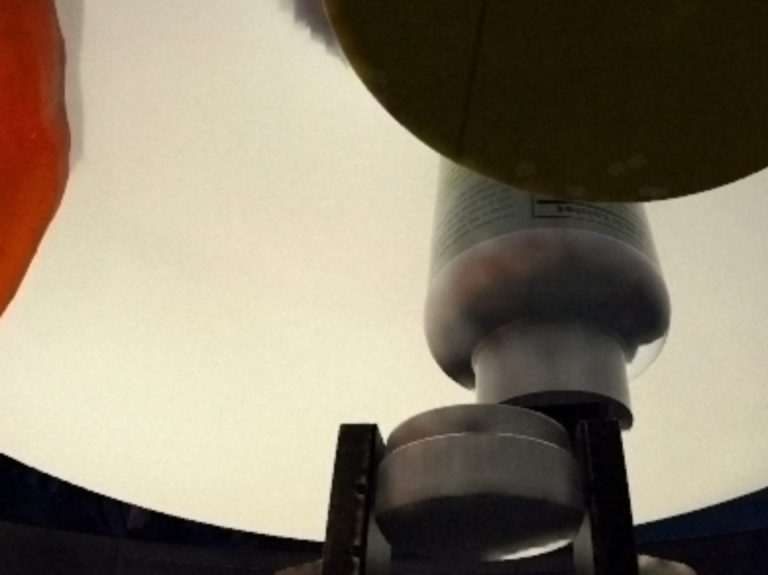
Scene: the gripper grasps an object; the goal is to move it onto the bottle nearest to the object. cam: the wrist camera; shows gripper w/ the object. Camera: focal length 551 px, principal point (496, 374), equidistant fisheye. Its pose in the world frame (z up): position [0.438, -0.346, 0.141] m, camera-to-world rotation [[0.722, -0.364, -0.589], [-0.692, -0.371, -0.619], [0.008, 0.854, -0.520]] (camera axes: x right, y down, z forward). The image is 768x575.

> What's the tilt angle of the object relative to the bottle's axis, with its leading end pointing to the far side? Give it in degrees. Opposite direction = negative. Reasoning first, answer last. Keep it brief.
If it were straight, the object would be seen about 67° from end-on
It's seen about 63° from end-on
Its back end leans 67 - 63 = 4° to the near side, so its leading end points to the far side
Final answer: 4
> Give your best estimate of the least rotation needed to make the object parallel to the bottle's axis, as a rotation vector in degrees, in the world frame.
[2, -3, 0]
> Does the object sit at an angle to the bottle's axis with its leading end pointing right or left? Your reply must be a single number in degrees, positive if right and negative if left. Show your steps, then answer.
Leading end at (478, 451)
10 mm back along its center line: (479, 499)
If it were straight, that would be at (478, 500)
The difference has a component of 1.1 px right
At about 5.31 px/mm, that's 1.1 / 5.31 = 0.2 mm
Its back end leans asin(0.2 / 10) = 1° that way, so its leading end points left
Final answer: -1
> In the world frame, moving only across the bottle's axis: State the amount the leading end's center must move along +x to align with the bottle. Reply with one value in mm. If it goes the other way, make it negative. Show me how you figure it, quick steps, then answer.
Move right ≈ 15.2 mm, along [0.75, -0.66, 0.00]
Move to the far side ≈ 0.8 mm, along [-0.66, -0.75, 0.00]
x: 15.2 × 0.75 + 0.8 × -0.66 = 10.9 mm
Final answer: 10.9
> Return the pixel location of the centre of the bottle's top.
(554, 429)
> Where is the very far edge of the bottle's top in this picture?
(551, 459)
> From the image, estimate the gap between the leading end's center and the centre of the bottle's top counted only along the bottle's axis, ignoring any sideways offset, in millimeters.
4.8 mm
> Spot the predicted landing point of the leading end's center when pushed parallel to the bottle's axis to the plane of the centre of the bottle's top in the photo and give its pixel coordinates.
(478, 429)
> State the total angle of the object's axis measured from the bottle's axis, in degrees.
3°
